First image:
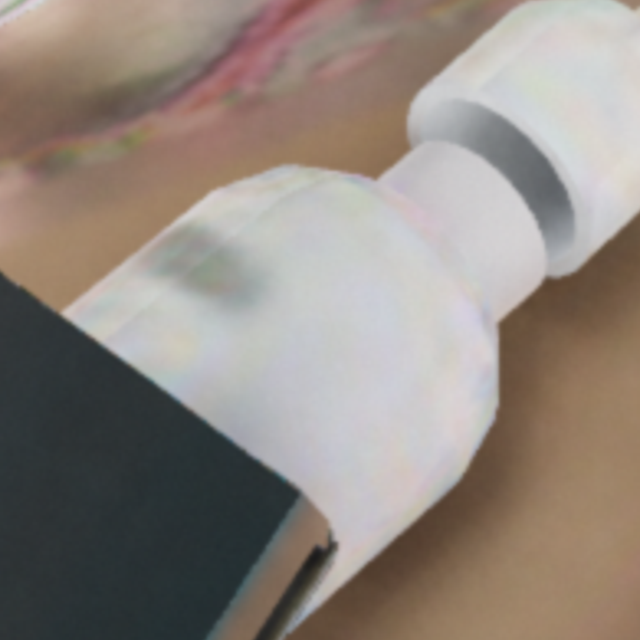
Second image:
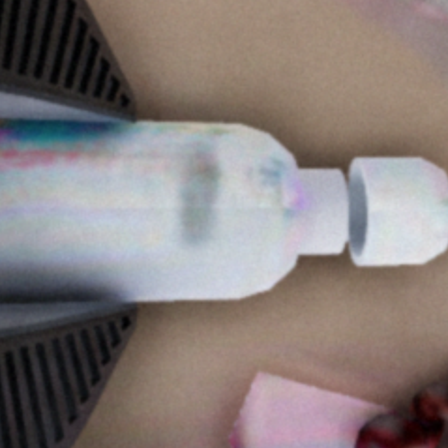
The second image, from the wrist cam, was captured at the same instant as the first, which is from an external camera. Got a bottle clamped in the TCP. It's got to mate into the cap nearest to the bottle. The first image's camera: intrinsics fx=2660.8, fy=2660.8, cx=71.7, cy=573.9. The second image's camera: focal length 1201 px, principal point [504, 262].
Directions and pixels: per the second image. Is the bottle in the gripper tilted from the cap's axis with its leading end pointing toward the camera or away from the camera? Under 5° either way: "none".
none

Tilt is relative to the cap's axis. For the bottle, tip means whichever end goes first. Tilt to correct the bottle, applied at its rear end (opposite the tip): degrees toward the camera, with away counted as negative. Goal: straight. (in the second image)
-2°

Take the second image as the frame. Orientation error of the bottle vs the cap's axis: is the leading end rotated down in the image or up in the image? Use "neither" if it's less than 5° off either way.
neither

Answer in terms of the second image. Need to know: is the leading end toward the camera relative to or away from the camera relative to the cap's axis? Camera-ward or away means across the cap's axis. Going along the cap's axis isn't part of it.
Away

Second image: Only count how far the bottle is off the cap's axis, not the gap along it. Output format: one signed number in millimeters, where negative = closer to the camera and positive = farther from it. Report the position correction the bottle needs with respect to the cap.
-1.6
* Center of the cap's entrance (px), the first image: [497, 182]
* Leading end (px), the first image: [475, 219]
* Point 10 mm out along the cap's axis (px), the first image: [417, 254]
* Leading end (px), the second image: [338, 211]
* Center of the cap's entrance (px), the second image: [356, 211]
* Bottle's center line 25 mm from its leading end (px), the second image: [198, 211]
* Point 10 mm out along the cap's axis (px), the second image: [302, 212]
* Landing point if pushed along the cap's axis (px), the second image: [354, 211]
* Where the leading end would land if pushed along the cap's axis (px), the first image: [499, 196]

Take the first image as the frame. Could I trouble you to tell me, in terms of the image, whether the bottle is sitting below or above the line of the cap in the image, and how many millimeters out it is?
Below, 1.0 mm

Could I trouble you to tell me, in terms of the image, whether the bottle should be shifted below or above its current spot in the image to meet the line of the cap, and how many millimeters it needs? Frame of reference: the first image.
Above, 1.0 mm
